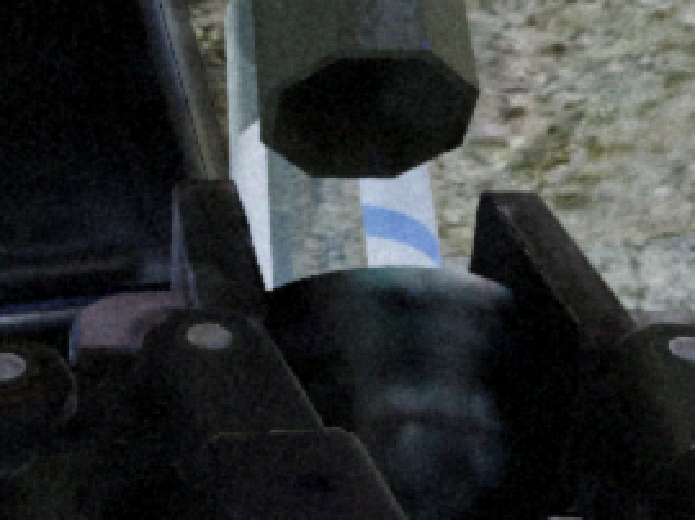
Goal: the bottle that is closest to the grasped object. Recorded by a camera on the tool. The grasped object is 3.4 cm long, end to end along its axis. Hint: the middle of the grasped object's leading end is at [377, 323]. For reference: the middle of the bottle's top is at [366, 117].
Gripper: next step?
Swing the grasped object's back end 8° towards the camera, pivoting on its leading end. Move the grasped object 6.0 mm towards the camera. Then push it straight on.
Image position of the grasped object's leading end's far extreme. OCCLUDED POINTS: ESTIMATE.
[383, 371]
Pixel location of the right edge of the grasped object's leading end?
[523, 313]
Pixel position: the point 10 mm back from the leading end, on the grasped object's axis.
[384, 410]
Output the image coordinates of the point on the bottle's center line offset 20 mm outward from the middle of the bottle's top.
[383, 262]
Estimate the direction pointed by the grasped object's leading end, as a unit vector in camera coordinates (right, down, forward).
[0.02, -0.89, 0.46]
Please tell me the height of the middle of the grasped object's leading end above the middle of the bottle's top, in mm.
23.9
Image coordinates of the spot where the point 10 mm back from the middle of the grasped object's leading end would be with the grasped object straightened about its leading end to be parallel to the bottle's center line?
[385, 404]
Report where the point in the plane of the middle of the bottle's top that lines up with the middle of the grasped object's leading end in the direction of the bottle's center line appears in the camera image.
[358, 150]
